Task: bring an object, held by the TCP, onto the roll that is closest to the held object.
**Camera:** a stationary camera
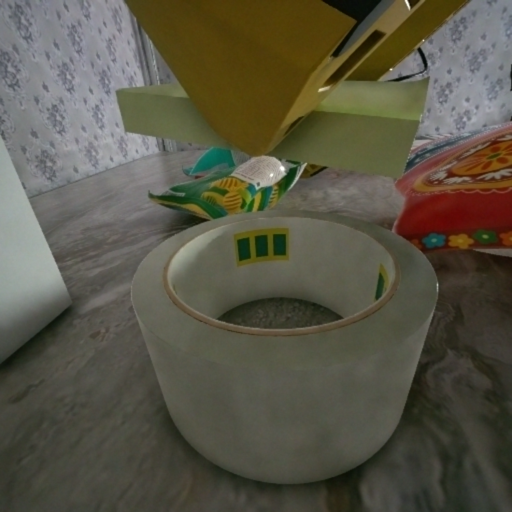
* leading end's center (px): x=291, y=124
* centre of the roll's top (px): x=277, y=254
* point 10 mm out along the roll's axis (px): x=276, y=228
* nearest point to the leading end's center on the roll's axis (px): x=273, y=128
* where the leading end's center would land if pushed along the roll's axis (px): x=291, y=234

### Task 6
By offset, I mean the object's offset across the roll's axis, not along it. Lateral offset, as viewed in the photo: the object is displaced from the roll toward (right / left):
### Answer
Right

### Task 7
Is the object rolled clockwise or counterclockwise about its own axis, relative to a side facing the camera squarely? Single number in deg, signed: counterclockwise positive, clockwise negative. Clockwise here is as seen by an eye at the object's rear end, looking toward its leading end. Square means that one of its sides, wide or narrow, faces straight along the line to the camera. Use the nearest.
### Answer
-20

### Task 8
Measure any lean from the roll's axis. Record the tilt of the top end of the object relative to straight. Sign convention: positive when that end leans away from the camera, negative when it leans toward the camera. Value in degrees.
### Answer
-8°

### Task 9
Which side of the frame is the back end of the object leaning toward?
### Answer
Right

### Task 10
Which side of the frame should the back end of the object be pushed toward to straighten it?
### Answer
Left

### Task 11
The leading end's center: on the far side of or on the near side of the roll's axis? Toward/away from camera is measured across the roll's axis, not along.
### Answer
far side

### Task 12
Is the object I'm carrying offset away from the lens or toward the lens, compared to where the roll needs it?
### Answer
It's offset away from the lens.
